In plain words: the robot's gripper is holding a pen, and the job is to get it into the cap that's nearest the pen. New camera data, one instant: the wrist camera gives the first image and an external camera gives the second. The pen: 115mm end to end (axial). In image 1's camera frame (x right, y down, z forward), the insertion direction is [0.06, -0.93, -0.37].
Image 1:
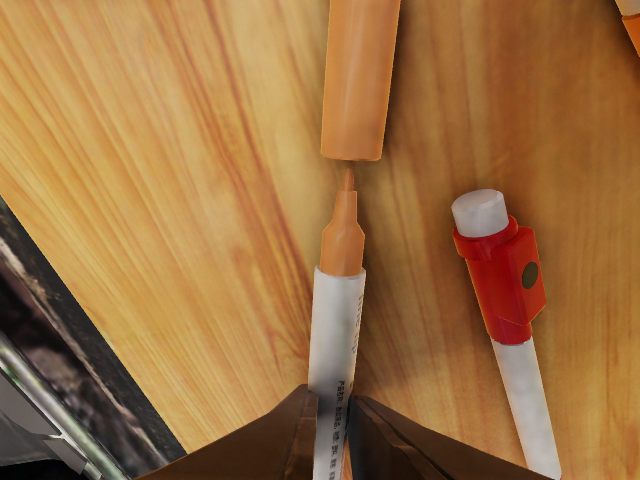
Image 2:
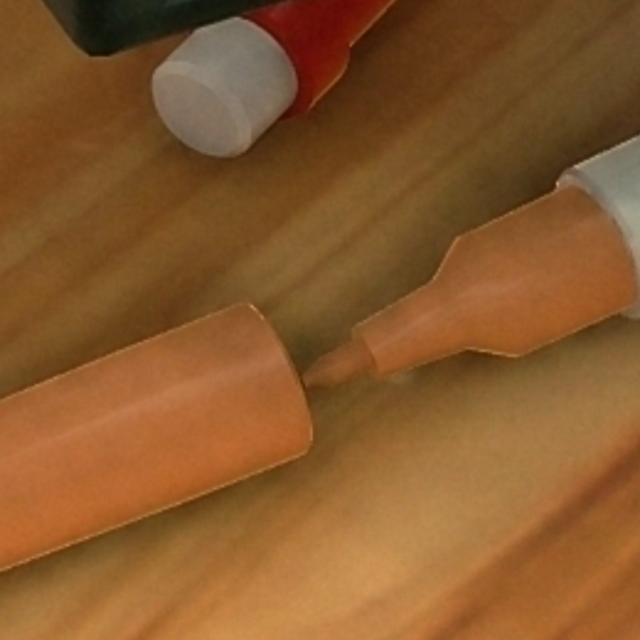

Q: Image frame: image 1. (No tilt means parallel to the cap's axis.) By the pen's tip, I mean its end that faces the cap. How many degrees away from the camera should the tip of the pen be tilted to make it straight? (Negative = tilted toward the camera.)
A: -6°
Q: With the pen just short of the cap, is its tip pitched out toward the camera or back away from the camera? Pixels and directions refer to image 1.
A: Back away from the camera
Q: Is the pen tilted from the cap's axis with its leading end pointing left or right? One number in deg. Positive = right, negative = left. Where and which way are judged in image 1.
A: 0
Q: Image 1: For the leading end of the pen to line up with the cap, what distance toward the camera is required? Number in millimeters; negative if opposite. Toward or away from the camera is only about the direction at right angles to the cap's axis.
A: 2.2
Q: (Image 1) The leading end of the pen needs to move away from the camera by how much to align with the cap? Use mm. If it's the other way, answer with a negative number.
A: -2.2
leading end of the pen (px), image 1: [349, 168]
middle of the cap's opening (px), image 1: [350, 157]
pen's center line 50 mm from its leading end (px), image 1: [332, 356]
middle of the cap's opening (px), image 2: [275, 377]
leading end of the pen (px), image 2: [304, 381]
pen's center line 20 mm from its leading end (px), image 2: [548, 268]
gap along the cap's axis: 2.4 mm
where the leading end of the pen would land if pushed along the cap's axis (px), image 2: [275, 393]
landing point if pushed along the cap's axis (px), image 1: [350, 157]
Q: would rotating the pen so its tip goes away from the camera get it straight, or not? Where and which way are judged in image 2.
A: no
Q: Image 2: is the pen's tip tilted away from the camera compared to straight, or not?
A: yes
